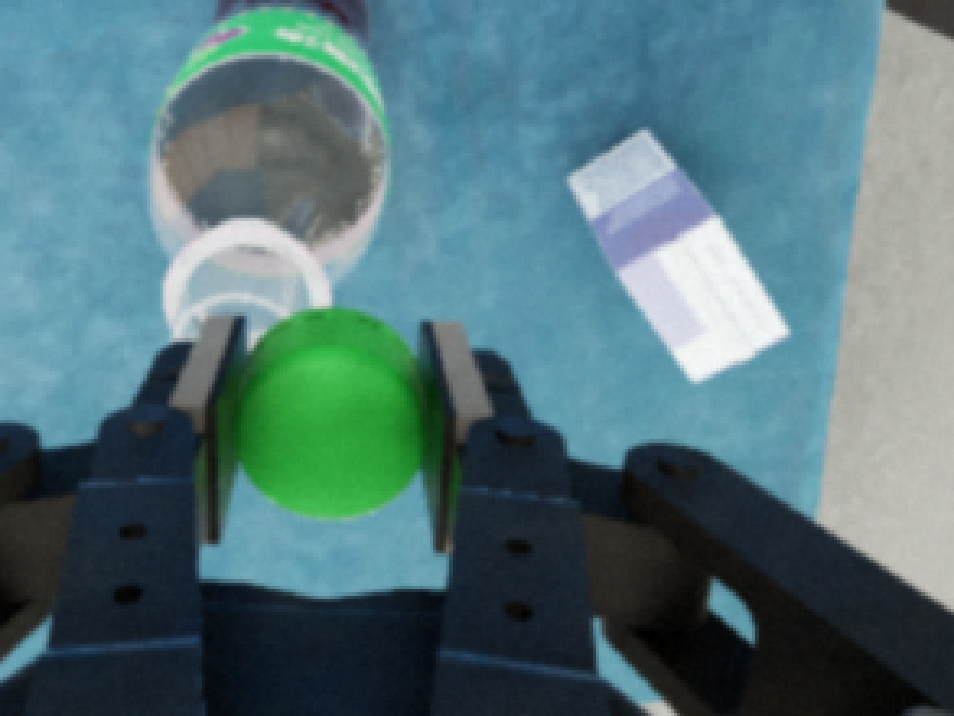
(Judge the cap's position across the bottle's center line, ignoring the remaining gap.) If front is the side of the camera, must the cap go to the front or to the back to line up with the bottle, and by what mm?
To the back, 2 mm.
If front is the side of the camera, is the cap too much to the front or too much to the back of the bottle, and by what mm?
Too much to the front, 2 mm.
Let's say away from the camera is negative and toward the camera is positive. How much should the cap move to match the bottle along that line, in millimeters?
-2 mm
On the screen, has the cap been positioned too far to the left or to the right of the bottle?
It has been positioned too far to the right.
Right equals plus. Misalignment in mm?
17 mm
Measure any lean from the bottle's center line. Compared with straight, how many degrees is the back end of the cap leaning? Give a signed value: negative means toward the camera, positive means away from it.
-11.1°
